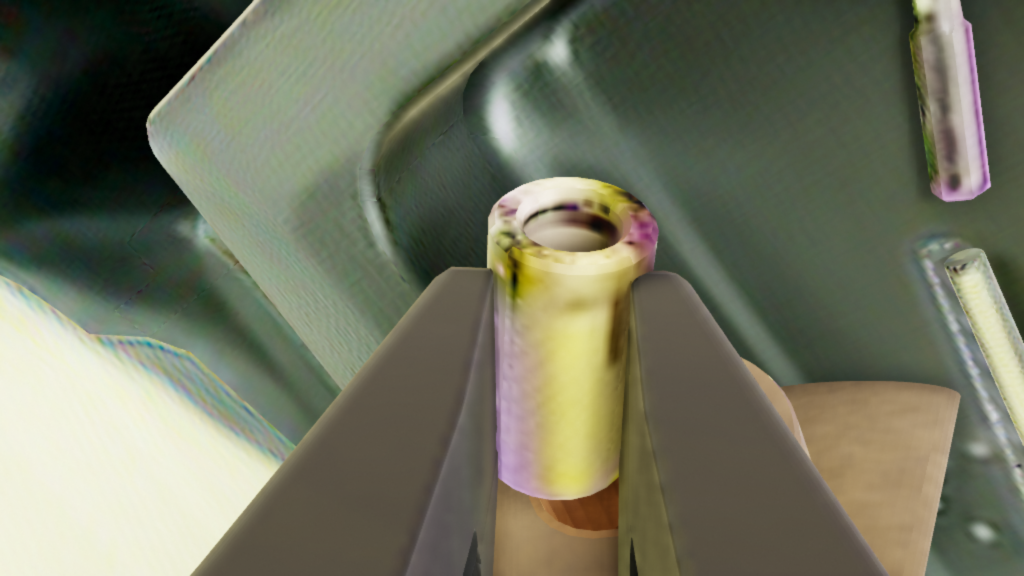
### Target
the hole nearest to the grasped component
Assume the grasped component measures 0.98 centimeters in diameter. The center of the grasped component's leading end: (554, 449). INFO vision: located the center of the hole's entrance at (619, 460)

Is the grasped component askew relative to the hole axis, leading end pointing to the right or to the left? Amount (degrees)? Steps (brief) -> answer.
Leading end at (554, 449)
10 mm back along its center line: (564, 335)
If it were straight, that would be at (499, 339)
The difference has a component of 59.8 px to the right
At about 15.91 px/mm, that's 59.8 / 15.91 = 3.8 mm
Its rear end leans asin(3.8 / 10) = 22° that way, so its leading end points to the left
So: 22 degrees left
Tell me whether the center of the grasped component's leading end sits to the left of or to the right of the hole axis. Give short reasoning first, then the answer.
Leading end at (554, 449), hole at (619, 460)
Gap along the axis ≈ 4.0 mm
Pushed straight in, it lands at (574, 488)
Its miss has a component of 51.9 px to the left
Scale that way ≈ 14.28 px/mm
Offset = 51.9 / 14.28 = 3.6 mm
So: left
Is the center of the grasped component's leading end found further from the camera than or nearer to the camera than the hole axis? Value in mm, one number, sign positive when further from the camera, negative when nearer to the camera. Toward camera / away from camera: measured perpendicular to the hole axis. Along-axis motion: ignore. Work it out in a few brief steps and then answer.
Leading end at (554, 449), hole at (619, 460)
Gap along the axis ≈ 4.0 mm
Pushed straight in, it lands at (574, 488)
Its miss has a component of 5.2 px nearer to the camera
Scale that way ≈ 9.68 px/mm
Offset = 5.2 / 9.68 = 0.5 mm
So: -0.5
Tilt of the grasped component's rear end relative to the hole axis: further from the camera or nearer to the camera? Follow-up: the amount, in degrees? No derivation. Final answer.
10 degrees nearer
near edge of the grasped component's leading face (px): (574, 503)
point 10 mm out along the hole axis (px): (570, 355)
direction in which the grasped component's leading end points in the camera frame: [-0.03, 0.79, 0.61]
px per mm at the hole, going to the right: 14.2
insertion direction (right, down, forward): [0.37, 0.77, 0.52]
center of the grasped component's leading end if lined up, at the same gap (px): (600, 421)
